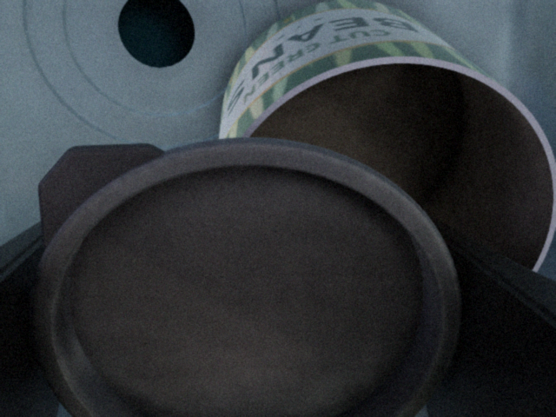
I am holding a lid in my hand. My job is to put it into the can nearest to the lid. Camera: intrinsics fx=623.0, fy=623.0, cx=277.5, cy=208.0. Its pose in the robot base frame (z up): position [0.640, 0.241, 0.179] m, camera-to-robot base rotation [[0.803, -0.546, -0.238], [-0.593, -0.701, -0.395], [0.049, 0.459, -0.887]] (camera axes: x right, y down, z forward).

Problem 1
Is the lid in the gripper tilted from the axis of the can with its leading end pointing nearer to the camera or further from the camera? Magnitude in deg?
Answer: 1° nearer

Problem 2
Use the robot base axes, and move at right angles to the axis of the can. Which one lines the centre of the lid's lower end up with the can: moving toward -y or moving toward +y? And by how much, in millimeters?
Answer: 8 mm -y

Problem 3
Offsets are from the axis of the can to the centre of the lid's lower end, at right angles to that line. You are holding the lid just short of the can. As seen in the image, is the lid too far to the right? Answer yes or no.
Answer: No

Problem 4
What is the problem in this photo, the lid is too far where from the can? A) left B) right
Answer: A

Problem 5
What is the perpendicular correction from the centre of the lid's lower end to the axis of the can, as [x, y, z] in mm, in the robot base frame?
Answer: [24.2, -8.2, 0.0]

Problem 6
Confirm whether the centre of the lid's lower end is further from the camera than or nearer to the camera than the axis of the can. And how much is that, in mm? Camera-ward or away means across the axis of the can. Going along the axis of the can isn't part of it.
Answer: 3 mm further

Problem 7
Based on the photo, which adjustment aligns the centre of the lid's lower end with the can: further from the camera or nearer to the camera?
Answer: nearer

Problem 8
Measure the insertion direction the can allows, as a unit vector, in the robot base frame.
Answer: [0.00, 0.00, -1.00]

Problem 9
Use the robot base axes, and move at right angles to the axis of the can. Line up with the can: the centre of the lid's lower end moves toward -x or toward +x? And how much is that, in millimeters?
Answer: 24 mm +x
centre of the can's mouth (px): (385, 230)
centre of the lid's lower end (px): (249, 304)
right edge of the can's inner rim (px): (553, 197)
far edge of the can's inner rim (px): (402, 357)
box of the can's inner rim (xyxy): [217, 64, 553, 360]
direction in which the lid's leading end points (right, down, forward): [-0.05, -0.48, 0.88]
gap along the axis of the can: 10 mm
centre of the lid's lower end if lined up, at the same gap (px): (397, 260)
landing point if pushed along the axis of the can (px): (248, 270)
